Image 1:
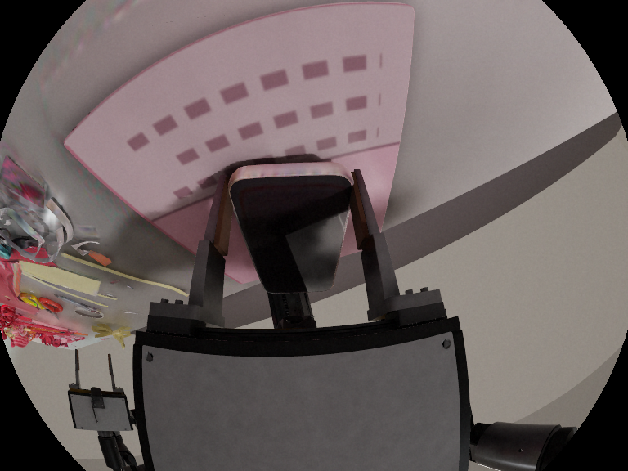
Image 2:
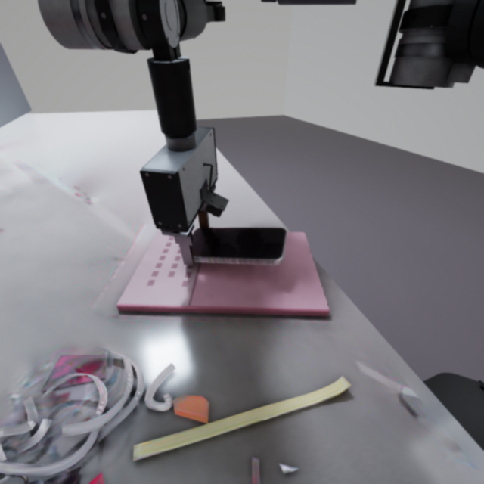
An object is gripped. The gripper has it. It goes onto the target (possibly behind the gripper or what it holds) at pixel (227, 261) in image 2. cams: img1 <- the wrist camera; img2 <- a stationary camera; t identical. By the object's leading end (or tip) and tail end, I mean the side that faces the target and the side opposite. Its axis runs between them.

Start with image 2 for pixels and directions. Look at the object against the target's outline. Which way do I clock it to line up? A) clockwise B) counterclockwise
B
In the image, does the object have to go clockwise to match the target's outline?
No.
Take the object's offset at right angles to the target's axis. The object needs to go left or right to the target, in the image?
Left
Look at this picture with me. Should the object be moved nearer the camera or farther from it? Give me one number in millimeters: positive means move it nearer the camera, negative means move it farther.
+5.6 mm
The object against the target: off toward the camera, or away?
away
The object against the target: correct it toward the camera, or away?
toward the camera
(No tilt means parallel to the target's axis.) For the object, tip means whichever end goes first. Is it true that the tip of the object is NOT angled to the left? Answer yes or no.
yes
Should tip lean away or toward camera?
toward
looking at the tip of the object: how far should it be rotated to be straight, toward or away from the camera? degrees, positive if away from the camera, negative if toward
-8°
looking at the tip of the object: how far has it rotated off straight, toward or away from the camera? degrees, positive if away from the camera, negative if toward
+8°
